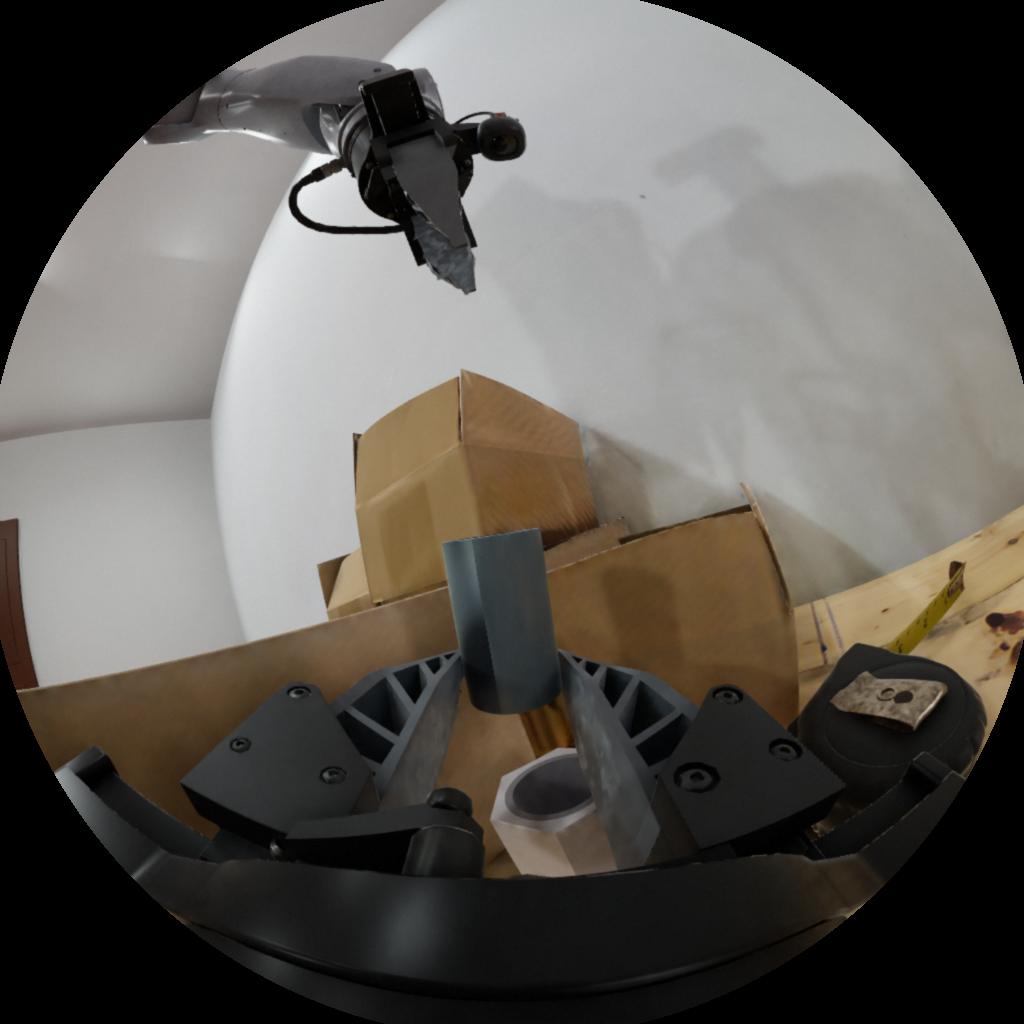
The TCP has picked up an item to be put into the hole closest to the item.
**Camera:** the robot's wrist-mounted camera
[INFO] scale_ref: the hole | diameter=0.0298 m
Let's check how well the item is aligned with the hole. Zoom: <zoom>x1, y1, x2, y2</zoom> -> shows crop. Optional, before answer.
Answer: <zoom>280, 510, 680, 910</zoom>
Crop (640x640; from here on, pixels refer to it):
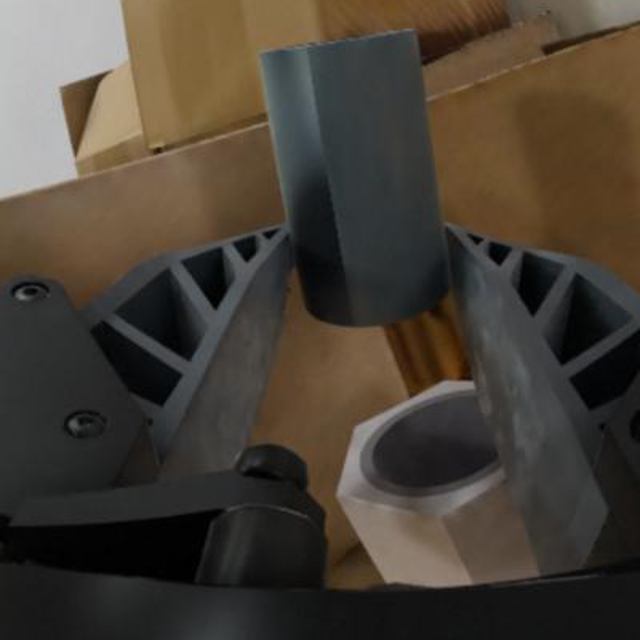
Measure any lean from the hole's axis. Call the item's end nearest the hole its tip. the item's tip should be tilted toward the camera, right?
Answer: yes
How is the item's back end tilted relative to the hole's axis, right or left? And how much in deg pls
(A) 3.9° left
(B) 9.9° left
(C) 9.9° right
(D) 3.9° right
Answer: C
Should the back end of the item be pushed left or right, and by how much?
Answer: Left, 9.9°
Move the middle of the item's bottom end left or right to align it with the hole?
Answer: right
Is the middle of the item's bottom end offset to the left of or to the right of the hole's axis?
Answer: left
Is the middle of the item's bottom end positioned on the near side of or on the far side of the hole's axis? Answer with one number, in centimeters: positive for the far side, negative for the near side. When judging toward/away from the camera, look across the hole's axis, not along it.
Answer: +0.4
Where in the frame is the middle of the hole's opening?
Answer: (443, 438)
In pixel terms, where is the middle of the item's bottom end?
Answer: (377, 291)
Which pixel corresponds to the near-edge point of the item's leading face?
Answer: (388, 325)
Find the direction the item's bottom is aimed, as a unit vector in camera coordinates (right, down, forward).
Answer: [0.15, 0.99, -0.04]
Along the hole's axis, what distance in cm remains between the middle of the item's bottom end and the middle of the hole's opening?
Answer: 3.5 cm
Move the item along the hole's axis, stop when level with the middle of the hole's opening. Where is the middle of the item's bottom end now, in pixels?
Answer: (433, 430)
